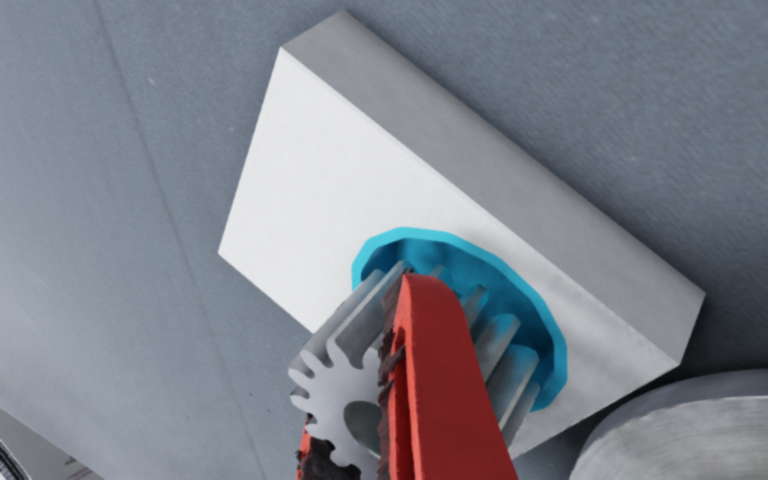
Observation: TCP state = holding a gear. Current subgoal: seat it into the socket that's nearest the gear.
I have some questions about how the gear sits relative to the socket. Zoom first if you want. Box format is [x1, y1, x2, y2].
[310, 130, 660, 480]
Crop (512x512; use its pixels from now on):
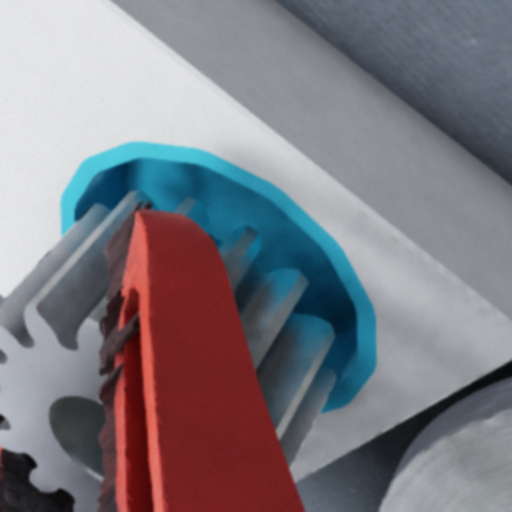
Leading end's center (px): (194, 313)
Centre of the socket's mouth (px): (205, 289)
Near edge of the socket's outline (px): (269, 199)
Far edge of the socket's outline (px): (156, 359)
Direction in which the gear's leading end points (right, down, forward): [0.51, -0.53, 0.68]
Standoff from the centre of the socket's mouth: 3.2 mm
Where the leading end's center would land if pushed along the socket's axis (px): (205, 299)
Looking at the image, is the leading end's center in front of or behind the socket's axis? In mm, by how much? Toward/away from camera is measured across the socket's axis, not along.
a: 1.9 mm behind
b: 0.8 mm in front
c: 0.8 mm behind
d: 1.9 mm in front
a
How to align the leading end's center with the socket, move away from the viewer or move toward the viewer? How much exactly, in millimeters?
Toward, 1.9 mm
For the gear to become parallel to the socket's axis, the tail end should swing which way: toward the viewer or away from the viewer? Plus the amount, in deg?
Away, 3 degrees
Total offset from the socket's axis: 2.1 mm
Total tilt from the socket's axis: 3 degrees
